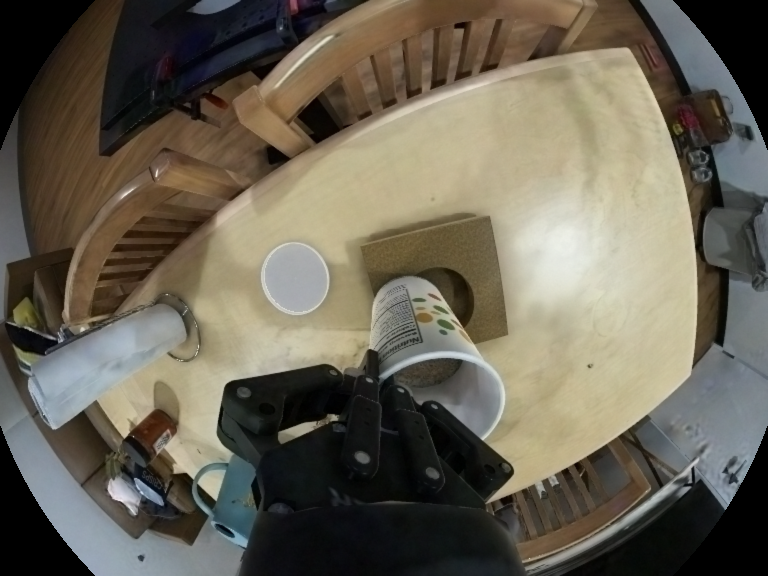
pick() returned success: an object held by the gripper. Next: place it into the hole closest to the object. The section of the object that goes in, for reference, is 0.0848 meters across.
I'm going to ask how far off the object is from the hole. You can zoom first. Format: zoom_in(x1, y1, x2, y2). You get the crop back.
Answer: zoom_in(280, 220, 520, 460)
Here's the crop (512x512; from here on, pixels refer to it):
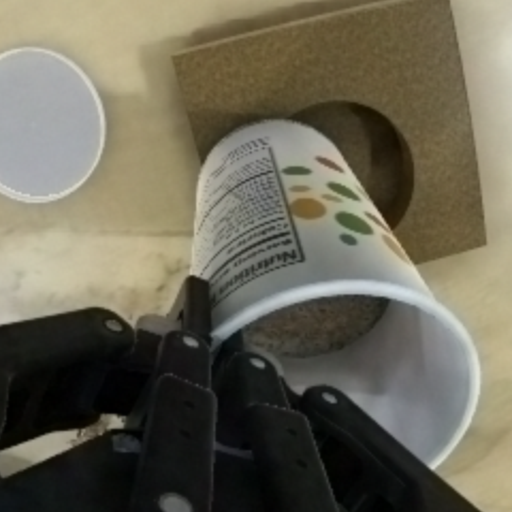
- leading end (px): (274, 196)
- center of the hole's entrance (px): (336, 182)
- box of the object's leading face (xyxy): [196, 118, 350, 266]
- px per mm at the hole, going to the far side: 1.7
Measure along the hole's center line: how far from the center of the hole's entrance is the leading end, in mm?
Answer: Hard to tell from this far: roughly 0 to 25 mm. A closer look would help.
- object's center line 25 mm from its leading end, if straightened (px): (276, 212)
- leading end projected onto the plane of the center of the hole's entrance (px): (274, 191)
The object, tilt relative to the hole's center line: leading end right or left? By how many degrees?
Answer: 2° left
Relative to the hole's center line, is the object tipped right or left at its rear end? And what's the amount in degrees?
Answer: 2° right
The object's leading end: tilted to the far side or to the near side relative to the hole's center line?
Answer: near side
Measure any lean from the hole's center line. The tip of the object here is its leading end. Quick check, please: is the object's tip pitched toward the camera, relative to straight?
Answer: Yes
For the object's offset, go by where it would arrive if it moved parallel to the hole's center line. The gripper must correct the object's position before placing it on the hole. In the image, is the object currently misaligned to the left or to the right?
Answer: To the left
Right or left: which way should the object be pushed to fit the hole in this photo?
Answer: It should be pushed to the right.
